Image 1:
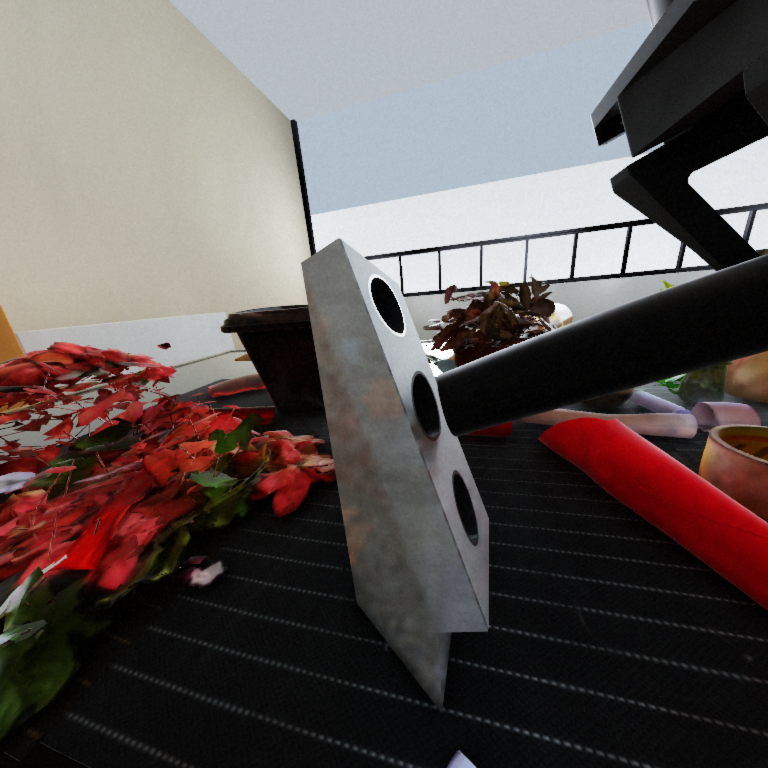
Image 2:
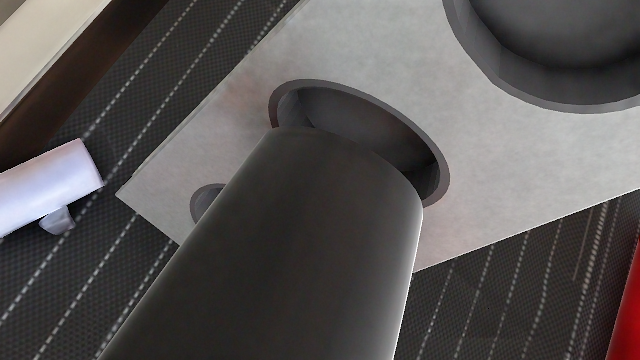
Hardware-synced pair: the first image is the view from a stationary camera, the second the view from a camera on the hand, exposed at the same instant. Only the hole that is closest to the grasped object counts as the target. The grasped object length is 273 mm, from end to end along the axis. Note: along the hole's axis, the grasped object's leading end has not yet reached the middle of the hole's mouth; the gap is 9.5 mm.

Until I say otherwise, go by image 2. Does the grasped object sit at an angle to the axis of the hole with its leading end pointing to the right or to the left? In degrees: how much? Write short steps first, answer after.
Leading end at (341, 183)
30 mm back along its center line: (298, 276)
If it were straight, that would be at (302, 279)
The difference has a component of 3.8 px to the left
At about 4.89 px/mm, that's 3.8 / 4.89 = 0.8 mm
Its back end leans asin(0.8 / 30) = 2° that way, so its leading end points to the right
Answer: 2° right

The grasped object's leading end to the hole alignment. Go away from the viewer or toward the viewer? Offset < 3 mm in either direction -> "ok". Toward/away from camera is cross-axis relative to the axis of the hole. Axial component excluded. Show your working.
Image 2: leading end at (341, 183), hole at (355, 149)
Image 1: leading end at (447, 404), hole at (426, 403)
Let g be the gap along the axis, d the offset away from image 2's camera, and s the offset to the right in image 2
s ≈ -0.2 mm
In image 2 it looks 9.2 mm out along the axis: 0.65 g + 0.76 d = 9.2
In image 1 it looks 9.7 mm out along the axis: 0.97 g + 0.14 d + 0.21 s = 9.7
Solving: g = 9.5 mm, d = 4.0 mm
Answer: Toward

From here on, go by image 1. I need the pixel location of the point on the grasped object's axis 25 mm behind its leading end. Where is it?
(497, 387)

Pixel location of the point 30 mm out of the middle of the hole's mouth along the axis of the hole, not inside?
(485, 383)

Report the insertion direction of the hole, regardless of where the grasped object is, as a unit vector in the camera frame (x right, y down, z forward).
[-0.87, 0.34, 0.36]

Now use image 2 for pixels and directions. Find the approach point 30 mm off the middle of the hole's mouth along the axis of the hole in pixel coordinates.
(321, 234)

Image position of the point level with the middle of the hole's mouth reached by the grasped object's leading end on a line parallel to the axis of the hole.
(350, 160)

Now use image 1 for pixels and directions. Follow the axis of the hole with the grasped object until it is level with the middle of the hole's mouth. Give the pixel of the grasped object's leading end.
(429, 409)
